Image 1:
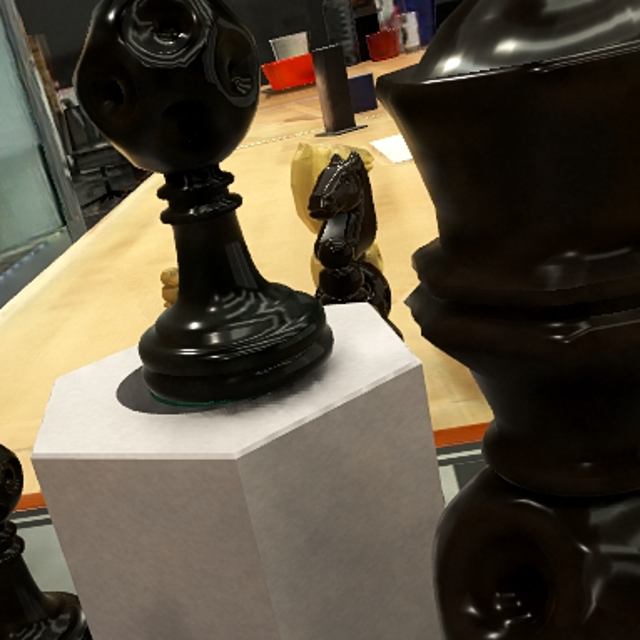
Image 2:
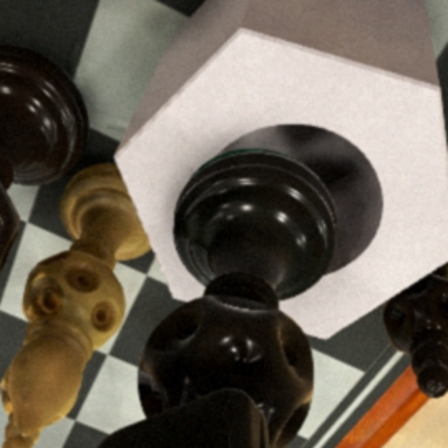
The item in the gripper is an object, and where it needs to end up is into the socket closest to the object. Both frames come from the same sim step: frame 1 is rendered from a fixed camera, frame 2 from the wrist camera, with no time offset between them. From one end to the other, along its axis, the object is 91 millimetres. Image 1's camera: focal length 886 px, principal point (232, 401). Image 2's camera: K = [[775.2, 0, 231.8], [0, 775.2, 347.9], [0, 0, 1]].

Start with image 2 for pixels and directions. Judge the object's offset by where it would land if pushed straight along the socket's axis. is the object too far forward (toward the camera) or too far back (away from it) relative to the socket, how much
too far back, 3.0 mm
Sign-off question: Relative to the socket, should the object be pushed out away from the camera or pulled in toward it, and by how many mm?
In toward the camera, 3.0 mm
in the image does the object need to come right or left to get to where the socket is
right
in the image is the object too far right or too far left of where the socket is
too far left
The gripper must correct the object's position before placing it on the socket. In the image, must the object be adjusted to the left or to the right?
To the right
